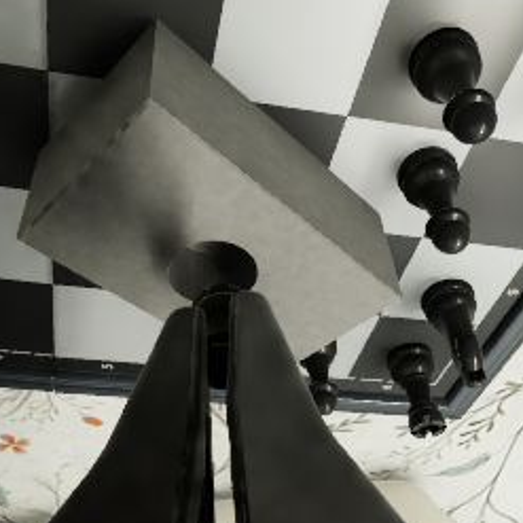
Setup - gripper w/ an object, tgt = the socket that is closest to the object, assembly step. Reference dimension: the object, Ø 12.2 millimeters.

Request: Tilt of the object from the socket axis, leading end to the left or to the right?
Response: right

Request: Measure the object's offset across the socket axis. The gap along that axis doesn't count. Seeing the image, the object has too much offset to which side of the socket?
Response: The right

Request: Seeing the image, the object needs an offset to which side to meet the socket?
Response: The left

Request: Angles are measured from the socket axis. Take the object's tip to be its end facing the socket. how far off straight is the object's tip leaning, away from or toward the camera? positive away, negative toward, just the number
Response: +28°

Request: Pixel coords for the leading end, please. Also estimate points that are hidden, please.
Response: (224, 316)

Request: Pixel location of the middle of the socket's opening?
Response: (212, 274)

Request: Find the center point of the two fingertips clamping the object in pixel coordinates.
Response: (221, 339)

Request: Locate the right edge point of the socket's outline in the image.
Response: (257, 273)

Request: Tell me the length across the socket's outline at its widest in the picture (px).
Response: 90 px

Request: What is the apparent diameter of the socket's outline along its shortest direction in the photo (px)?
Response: 64 px

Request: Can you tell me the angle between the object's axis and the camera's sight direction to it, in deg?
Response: 21°

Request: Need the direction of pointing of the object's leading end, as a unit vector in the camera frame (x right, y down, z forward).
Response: [-0.01, -0.36, 0.93]

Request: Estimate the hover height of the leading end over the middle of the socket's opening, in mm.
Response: 9.9 mm

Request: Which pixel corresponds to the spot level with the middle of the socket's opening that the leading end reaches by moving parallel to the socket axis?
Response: (223, 275)
